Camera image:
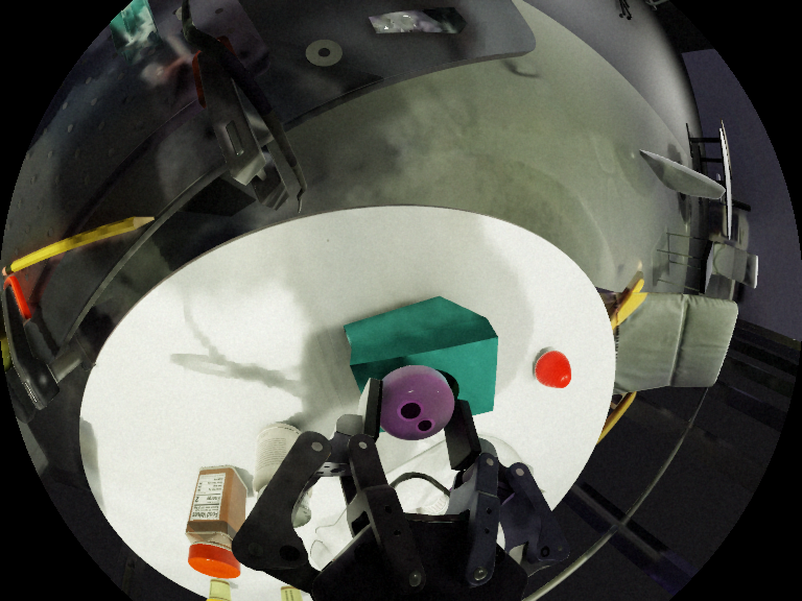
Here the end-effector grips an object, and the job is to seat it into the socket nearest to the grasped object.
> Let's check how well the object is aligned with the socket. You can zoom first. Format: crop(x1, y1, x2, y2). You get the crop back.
crop(310, 300, 480, 470)
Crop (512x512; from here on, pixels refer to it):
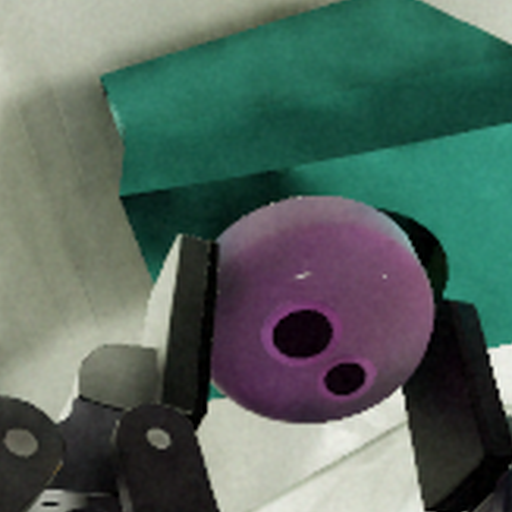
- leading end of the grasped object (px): [305, 294]
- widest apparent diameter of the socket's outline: 230 px
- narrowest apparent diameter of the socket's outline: 149 px
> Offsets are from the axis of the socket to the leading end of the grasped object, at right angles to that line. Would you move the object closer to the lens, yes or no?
No
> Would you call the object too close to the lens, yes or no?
Yes
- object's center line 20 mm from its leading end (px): [321, 357]
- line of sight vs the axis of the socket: 49 deg
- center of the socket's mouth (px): [334, 291]
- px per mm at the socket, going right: 4.6
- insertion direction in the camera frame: [-0.07, -0.48, 0.88]
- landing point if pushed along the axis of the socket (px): [299, 245]
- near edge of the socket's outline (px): [323, 208]
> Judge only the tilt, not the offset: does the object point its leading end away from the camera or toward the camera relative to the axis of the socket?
away
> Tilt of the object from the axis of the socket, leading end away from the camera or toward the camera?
away
